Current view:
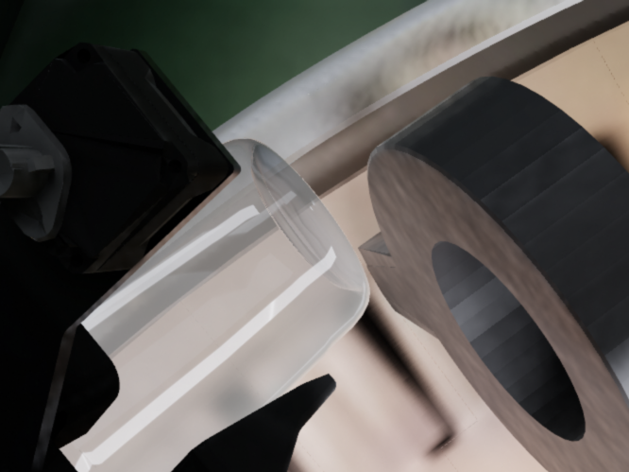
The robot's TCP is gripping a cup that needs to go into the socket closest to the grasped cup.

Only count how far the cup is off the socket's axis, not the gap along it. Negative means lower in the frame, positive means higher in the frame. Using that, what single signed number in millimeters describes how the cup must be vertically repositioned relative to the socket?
-49.9 mm
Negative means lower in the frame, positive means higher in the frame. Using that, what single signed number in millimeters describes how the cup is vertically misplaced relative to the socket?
+49.9 mm
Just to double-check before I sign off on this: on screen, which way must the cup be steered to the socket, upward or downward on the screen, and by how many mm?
Downward, 49.9 mm
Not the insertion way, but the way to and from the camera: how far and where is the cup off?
11.1 mm too close to the camera
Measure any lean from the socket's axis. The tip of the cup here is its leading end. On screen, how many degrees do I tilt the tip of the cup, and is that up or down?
2°, down
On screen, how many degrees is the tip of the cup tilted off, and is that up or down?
2°, up
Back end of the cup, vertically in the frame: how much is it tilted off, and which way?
2°, down
